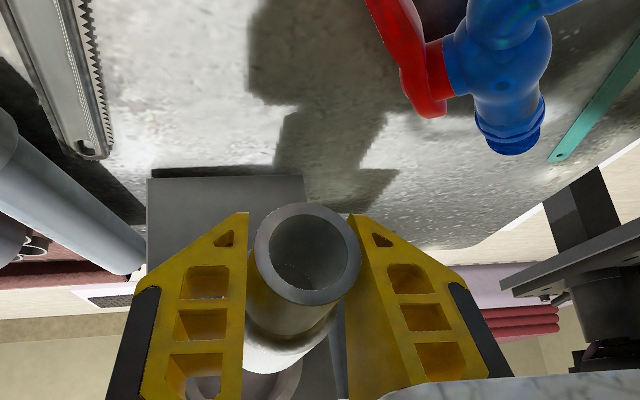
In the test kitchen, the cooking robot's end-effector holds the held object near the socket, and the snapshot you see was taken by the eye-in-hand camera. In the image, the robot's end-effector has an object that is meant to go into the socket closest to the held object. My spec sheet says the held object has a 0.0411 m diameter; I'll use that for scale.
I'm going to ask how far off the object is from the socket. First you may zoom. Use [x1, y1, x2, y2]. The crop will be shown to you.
[150, 150, 370, 370]
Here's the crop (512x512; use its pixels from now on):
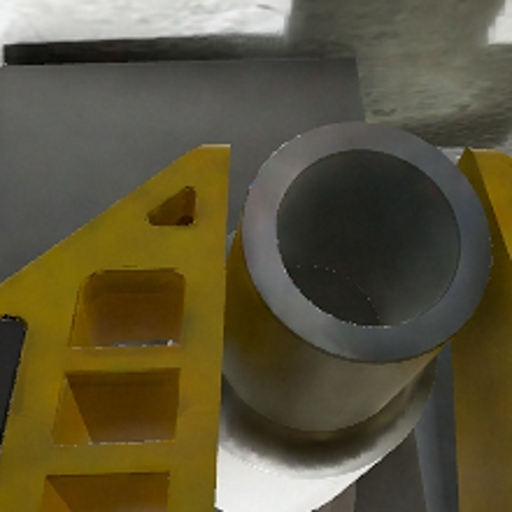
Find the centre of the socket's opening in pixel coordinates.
[219, 487]
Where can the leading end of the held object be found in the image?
[269, 403]
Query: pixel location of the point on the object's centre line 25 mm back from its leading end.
[290, 368]
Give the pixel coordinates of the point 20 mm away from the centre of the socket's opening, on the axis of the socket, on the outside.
[230, 477]
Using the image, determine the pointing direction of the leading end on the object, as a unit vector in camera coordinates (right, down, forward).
[-0.24, 0.48, 0.84]
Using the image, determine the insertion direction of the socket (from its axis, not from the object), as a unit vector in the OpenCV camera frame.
[-0.24, 0.41, 0.88]
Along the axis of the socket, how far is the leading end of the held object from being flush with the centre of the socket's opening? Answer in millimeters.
Hard to tell when looking along the axis: probably 0 to 7 mm. A look from the side would help.
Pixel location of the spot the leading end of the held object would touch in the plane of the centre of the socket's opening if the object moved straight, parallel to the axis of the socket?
[268, 405]
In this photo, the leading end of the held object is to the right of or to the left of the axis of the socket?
Right
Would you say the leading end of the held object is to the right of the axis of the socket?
Yes
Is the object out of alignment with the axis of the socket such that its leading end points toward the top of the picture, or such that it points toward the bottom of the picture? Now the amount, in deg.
4 degrees down
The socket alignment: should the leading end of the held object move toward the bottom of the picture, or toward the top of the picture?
Down
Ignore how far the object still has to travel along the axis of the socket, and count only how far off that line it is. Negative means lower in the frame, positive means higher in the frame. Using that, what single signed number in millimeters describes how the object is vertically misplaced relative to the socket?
+15 mm
